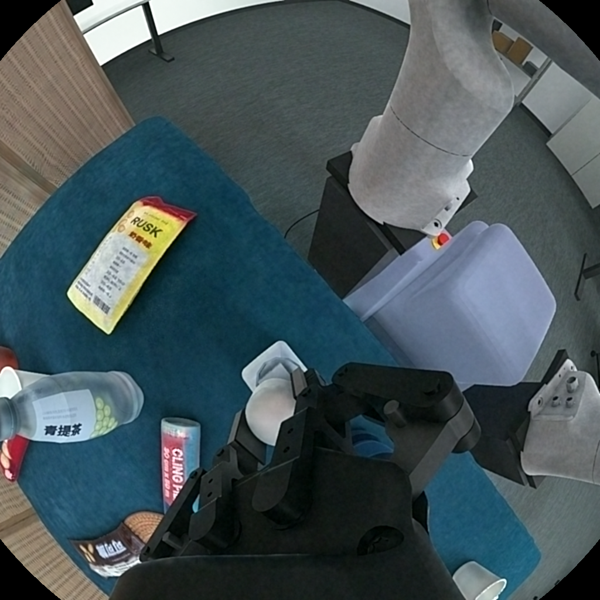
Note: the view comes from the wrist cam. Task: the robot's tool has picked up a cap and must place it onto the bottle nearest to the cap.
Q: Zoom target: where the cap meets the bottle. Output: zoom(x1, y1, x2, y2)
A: zoom(190, 340, 340, 490)
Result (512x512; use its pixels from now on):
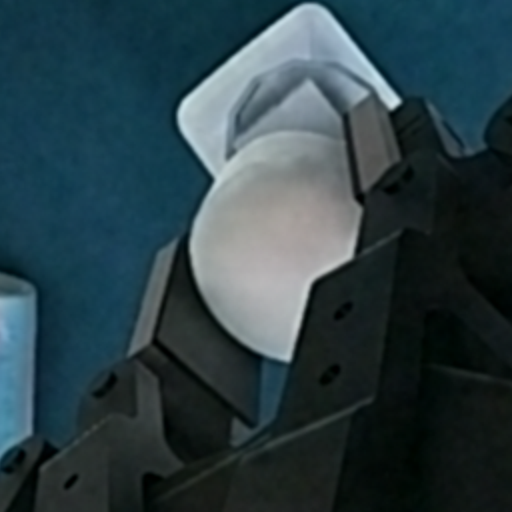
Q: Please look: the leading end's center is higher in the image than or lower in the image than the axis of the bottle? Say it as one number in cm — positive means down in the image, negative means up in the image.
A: 1.42
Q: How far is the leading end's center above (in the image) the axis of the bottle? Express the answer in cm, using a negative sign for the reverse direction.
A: -1.42
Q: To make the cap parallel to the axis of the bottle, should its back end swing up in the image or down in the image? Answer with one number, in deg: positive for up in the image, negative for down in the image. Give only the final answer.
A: 11
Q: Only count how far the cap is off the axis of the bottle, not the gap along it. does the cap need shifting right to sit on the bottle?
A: yes
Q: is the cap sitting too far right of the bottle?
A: no
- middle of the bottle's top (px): (309, 144)
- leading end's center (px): (305, 230)
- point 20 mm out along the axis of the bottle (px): (308, 154)
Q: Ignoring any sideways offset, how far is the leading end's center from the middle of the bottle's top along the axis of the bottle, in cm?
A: Can't tell exactly when looking along the axis: roughly 1.00 to 2.80 cm. A look from the side would settle it.
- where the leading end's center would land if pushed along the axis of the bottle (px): (306, 218)
